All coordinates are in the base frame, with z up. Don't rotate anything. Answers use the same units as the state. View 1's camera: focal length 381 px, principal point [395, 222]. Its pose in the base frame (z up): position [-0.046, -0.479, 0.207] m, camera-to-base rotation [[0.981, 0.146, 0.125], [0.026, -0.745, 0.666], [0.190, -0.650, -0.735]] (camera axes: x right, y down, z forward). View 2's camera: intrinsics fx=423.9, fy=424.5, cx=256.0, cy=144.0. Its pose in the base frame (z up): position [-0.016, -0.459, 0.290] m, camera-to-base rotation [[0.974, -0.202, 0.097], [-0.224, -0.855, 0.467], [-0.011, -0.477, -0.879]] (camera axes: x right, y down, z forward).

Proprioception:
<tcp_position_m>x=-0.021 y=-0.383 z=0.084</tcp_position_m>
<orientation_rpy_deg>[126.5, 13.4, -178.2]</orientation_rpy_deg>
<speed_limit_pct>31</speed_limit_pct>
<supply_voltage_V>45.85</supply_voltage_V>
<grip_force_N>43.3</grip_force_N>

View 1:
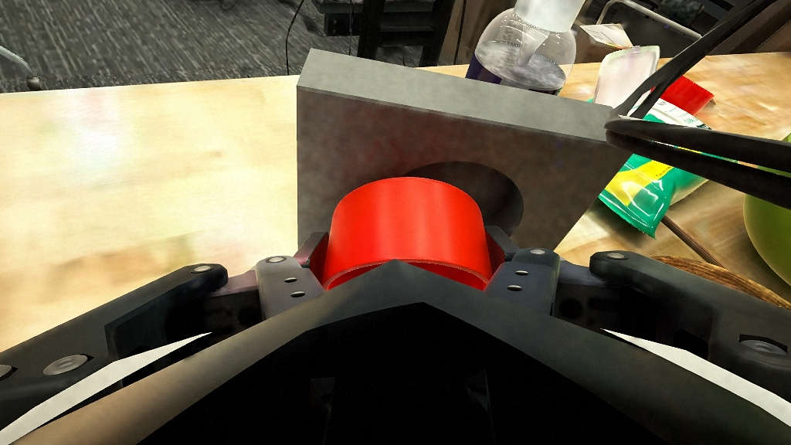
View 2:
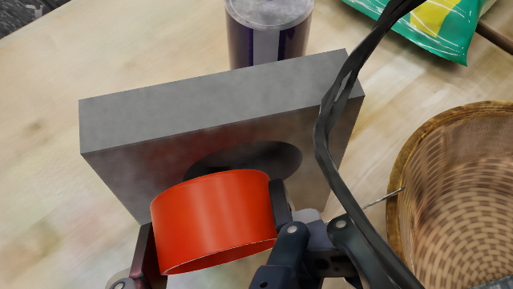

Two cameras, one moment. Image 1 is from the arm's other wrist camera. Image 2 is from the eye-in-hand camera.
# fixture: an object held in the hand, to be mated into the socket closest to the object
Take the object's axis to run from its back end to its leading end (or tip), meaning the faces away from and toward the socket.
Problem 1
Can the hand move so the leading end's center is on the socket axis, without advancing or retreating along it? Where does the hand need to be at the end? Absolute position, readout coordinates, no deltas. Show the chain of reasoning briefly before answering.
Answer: Now at x=-0.021 y=-0.383 z=0.084
Move by x=0.018 y=0.000 z=-0.001
x: -0.021 + 0.018 = -0.003
y: -0.383 + 0.000 = -0.383
z: 0.084 - 0.001 = 0.083
So: x=-0.003 y=-0.383 z=0.083
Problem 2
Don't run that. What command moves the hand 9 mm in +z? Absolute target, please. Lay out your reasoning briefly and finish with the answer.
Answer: Now at x=-0.021 y=-0.383 z=0.084
Move by x=0.000 y=0.000 z=0.009
x: -0.021 + 0.000 = -0.021
y: -0.383 + 0.000 = -0.383
z: 0.084 + 0.009 = 0.093
So: x=-0.021 y=-0.383 z=0.093
